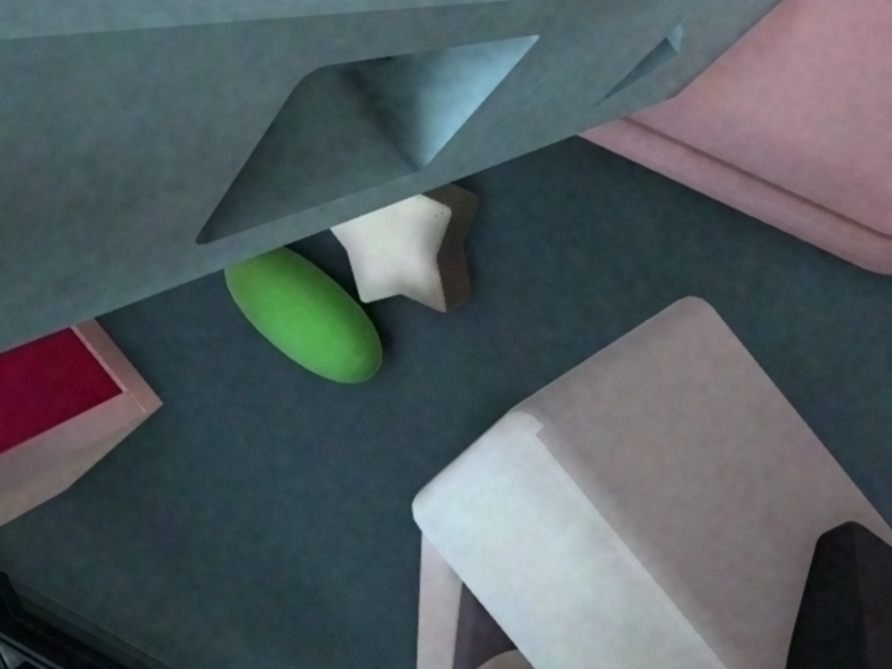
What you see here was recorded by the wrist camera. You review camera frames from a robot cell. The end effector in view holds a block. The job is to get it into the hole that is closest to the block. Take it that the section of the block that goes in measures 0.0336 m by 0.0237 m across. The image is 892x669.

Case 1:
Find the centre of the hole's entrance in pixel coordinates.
(380, 132)
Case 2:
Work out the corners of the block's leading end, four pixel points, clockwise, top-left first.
(393, 511), (510, 400), (693, 281), (580, 379)
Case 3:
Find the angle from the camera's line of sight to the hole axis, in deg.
73.1 degrees
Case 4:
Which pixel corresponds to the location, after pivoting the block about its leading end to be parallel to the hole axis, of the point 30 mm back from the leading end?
(723, 601)
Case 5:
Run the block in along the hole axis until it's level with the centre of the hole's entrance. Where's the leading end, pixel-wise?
(365, 146)
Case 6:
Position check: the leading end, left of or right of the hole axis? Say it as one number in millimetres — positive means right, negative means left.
-2.0
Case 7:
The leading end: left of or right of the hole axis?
left
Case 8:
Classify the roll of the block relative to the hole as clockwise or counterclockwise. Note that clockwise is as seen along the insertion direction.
counterclockwise
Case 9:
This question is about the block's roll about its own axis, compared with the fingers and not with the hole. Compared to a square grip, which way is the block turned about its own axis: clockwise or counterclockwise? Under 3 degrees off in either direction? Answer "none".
none
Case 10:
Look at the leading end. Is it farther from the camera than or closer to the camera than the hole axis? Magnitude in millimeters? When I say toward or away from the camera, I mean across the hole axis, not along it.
farther, 0.7 mm
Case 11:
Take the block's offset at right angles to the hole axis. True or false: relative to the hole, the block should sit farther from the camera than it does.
False
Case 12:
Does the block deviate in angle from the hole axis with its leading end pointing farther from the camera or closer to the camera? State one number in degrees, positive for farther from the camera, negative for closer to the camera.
+7.2
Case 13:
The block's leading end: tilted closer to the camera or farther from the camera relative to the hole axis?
farther
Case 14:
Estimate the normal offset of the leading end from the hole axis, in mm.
2.1 mm
